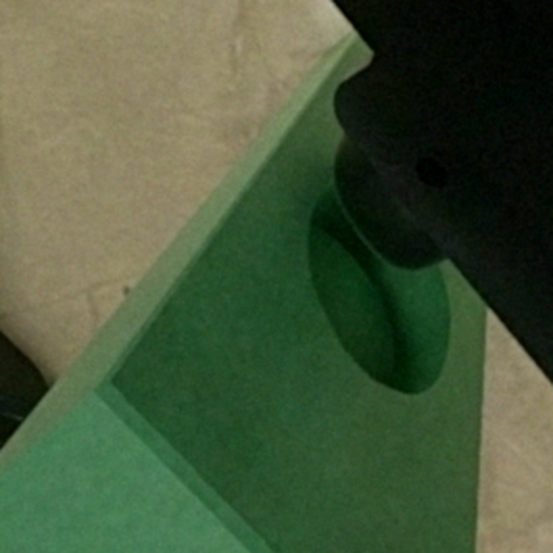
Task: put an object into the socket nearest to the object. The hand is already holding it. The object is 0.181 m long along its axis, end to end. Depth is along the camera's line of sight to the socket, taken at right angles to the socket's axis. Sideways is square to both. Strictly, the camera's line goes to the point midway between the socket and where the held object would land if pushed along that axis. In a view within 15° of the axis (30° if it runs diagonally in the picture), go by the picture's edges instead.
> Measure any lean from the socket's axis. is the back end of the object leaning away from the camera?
yes
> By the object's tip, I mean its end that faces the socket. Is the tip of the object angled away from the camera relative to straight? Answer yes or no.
no
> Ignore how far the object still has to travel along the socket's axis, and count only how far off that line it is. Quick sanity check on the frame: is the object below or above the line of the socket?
Above
